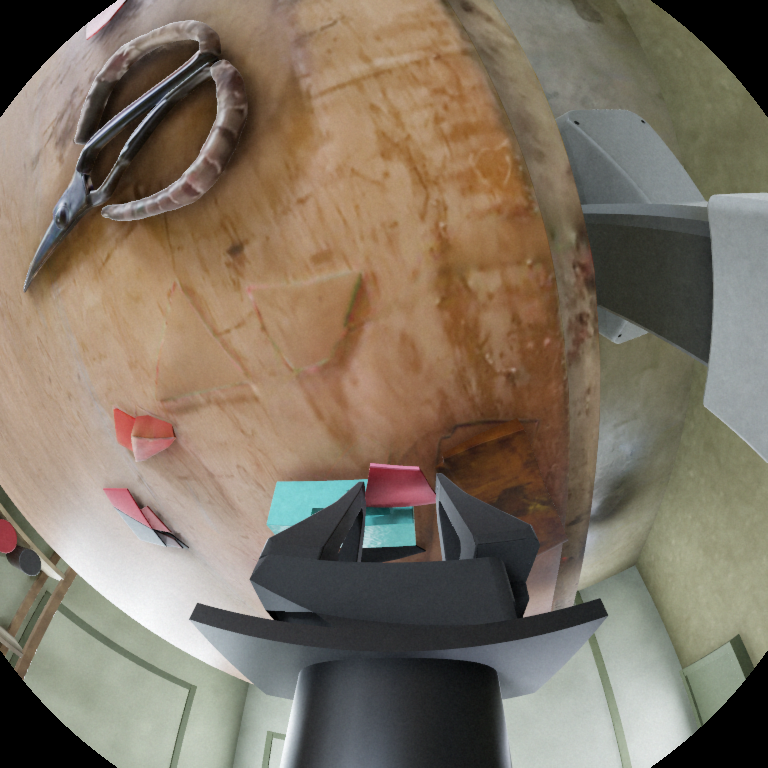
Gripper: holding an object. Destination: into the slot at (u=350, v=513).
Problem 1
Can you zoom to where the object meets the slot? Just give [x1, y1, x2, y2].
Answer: [260, 310, 540, 590]
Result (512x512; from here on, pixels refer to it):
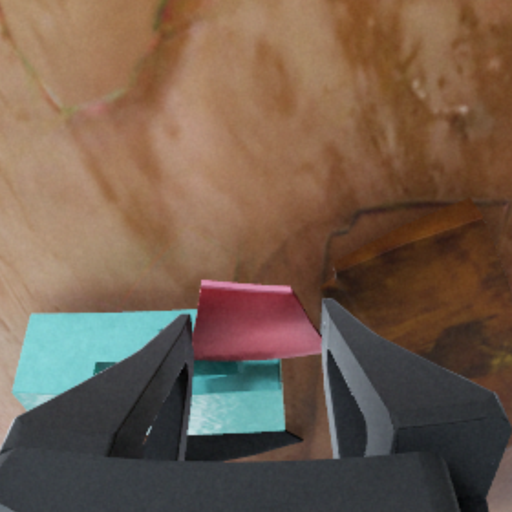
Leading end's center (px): (259, 357)
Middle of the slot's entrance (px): (166, 372)
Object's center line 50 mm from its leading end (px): (240, 286)
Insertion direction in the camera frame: [0.12, 0.78, 0.62]
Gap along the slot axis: 4 mm
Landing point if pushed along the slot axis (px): (260, 364)
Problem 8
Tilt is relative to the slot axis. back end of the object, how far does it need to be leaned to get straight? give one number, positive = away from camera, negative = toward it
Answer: +11°
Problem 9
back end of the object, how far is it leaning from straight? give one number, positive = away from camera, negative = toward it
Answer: -11°
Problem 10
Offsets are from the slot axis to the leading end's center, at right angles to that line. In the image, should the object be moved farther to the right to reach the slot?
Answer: No
